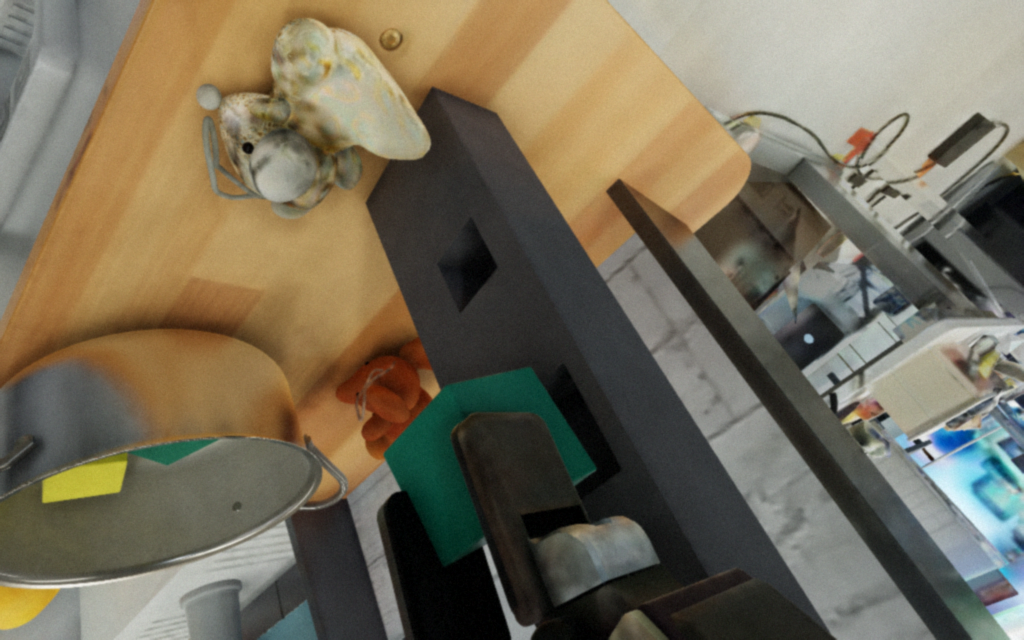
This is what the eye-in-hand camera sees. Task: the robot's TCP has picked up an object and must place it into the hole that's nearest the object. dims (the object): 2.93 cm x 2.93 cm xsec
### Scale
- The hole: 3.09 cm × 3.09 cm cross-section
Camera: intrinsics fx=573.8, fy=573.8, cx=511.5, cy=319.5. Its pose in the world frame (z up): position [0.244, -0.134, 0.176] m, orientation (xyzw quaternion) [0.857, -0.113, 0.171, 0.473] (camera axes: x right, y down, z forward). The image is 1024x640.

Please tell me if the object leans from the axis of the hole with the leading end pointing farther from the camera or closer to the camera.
Farther
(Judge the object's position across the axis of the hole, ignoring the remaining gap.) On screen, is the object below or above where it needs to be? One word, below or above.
above
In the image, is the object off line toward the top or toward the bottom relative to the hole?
Toward the top
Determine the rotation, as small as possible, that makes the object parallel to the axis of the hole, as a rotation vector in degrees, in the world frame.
[-7, -8, 1]
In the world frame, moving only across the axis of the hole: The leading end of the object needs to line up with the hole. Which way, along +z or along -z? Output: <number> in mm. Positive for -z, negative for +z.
-0.8
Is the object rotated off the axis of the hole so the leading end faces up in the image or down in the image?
Up
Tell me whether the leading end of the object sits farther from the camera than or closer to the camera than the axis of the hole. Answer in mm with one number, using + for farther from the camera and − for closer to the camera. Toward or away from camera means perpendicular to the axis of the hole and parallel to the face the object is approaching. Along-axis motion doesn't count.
0.7
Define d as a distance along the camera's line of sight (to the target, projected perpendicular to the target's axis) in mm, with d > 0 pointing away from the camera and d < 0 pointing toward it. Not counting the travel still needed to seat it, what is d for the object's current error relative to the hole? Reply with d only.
0.7
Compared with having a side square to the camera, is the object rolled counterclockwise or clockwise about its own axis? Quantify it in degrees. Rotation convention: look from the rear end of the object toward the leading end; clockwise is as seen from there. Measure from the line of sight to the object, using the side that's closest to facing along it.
14° counterclockwise
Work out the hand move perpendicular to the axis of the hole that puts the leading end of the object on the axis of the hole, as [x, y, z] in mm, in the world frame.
[0.2, 0.3, 0.8]
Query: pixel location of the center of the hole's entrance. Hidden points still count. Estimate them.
(553, 445)
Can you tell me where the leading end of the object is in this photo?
(527, 446)
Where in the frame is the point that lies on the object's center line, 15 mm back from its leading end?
(487, 461)
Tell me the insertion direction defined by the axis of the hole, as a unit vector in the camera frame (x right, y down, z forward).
[0.73, 0.06, 0.68]
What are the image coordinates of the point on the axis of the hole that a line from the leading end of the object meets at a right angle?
(529, 448)
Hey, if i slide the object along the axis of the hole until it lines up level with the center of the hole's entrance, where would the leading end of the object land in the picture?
(551, 443)
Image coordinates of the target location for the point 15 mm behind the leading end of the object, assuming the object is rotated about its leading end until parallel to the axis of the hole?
(481, 451)
